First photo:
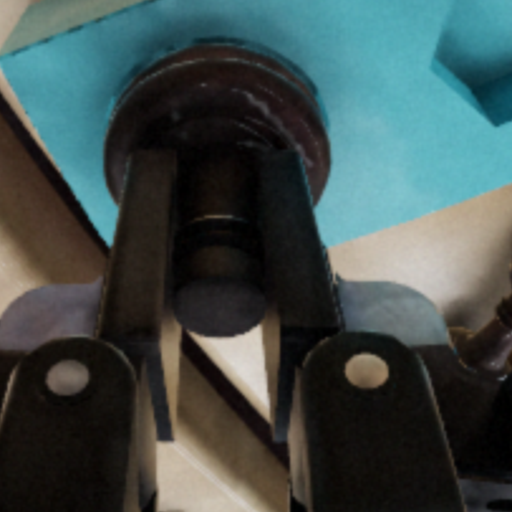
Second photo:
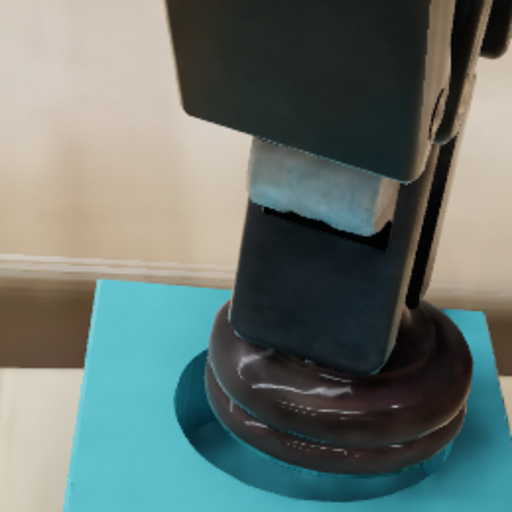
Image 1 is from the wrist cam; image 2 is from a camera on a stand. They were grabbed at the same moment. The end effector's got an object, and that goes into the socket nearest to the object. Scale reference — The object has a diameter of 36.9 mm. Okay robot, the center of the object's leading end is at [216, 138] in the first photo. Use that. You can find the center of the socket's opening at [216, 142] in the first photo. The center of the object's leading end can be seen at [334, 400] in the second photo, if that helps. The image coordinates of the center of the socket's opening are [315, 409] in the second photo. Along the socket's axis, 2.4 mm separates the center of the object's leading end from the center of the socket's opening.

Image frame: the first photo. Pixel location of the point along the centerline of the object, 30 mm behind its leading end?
[218, 263]

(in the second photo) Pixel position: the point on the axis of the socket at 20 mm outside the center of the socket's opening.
[335, 291]

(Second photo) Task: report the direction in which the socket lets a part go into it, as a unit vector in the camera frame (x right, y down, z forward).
[-0.18, 0.88, 0.43]

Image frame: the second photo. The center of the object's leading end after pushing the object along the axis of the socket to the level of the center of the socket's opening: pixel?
[332, 414]

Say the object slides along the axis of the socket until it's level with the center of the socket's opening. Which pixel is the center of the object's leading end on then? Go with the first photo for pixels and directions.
[216, 130]

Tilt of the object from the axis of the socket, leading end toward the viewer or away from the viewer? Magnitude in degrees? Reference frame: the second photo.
0°

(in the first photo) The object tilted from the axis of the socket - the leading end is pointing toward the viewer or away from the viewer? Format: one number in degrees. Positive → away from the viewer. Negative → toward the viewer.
0
